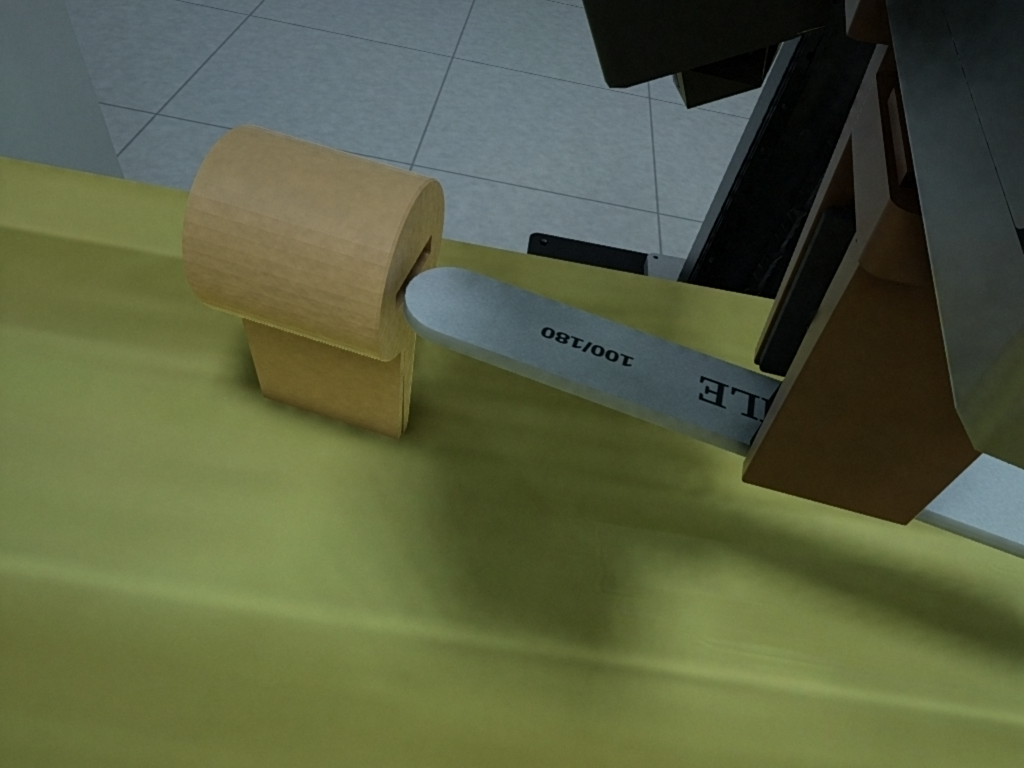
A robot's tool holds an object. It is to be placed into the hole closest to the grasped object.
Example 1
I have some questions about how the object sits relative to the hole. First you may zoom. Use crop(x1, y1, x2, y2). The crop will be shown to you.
crop(290, 20, 850, 580)
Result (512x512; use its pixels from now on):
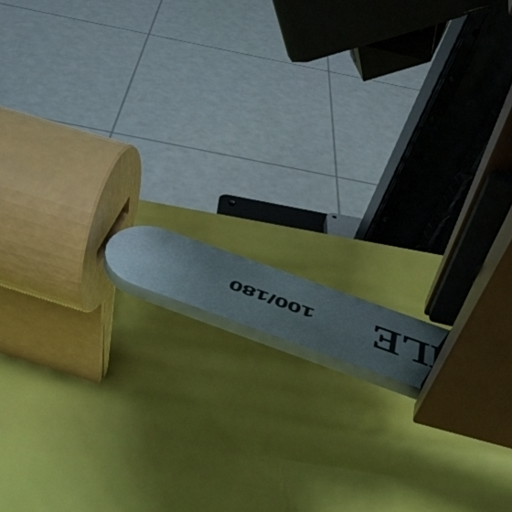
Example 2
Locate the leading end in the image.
(107, 246)
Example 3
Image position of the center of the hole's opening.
(113, 231)
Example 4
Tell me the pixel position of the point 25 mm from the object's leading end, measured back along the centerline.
(217, 285)
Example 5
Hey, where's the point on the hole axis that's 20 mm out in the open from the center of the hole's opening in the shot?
(196, 256)
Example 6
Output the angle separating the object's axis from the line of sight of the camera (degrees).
75°
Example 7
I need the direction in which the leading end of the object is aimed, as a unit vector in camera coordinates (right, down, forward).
[-0.94, -0.34, 0.07]
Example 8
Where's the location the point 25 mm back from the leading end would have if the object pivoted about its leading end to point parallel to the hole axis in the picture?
(219, 280)
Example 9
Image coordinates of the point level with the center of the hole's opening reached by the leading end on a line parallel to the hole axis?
(97, 243)
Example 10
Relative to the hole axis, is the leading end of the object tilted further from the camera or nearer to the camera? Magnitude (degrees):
further, 2°
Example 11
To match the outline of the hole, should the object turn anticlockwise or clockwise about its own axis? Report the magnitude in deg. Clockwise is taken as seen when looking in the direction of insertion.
anticlockwise, 1°
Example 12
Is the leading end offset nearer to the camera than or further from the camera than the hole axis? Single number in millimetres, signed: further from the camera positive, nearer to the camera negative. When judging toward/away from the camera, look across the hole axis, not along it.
-11.1
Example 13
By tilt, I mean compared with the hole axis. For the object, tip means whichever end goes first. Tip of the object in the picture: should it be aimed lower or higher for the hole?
lower
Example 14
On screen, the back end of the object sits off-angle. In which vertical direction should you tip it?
Up
